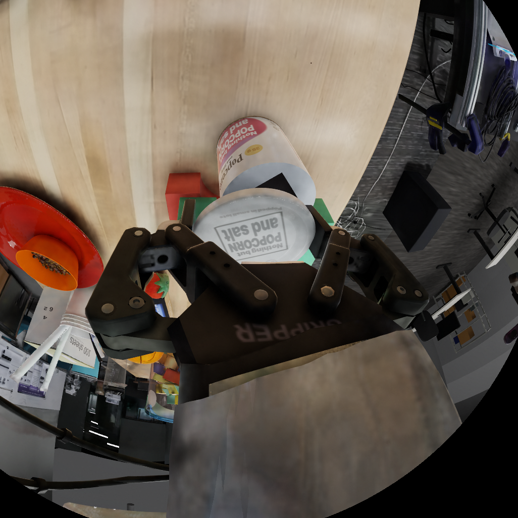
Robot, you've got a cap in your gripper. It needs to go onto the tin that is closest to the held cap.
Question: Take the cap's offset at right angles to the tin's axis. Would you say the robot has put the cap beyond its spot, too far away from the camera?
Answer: No

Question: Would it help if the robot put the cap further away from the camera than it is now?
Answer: Yes

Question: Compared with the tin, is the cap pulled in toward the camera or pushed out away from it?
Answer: Pulled in

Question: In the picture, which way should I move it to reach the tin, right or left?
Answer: right

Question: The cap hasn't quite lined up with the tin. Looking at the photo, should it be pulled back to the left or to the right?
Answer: It should be pulled back to the right.

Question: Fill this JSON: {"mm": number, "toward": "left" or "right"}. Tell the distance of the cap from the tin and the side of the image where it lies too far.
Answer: {"mm": 16.4, "toward": "left"}
